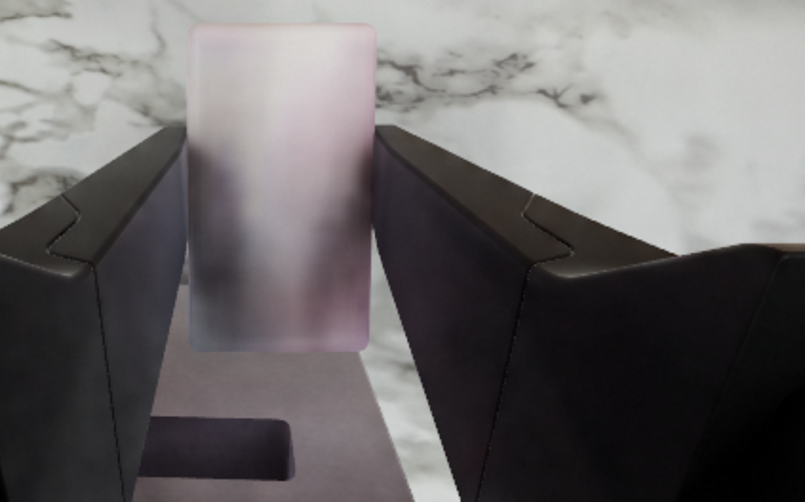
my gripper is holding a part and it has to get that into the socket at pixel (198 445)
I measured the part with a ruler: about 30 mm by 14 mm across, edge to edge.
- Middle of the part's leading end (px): [276, 337]
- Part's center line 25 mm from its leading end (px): [277, 196]
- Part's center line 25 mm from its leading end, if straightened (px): [278, 198]
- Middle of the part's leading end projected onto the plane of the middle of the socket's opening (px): [274, 434]

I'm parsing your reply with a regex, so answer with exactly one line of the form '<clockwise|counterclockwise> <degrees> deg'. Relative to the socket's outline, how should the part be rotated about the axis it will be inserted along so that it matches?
clockwise 2 deg

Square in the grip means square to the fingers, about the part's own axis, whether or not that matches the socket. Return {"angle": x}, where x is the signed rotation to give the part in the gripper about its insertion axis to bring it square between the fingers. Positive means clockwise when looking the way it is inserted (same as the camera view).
{"angle": 3}

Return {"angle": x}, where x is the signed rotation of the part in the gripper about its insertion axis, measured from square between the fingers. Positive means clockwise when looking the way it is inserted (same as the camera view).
{"angle": -3}

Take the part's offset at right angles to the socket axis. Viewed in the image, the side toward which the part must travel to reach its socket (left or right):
Left

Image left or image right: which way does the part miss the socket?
Image right

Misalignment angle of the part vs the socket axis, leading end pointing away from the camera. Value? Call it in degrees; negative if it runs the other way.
-2

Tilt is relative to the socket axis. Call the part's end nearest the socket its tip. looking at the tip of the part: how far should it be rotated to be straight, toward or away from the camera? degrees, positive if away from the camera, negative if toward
+2°

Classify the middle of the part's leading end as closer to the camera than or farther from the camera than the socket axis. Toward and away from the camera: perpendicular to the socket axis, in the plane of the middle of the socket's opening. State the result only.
Farther

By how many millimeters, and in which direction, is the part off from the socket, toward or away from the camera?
3.6 mm away from the camera
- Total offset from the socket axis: 13.8 mm
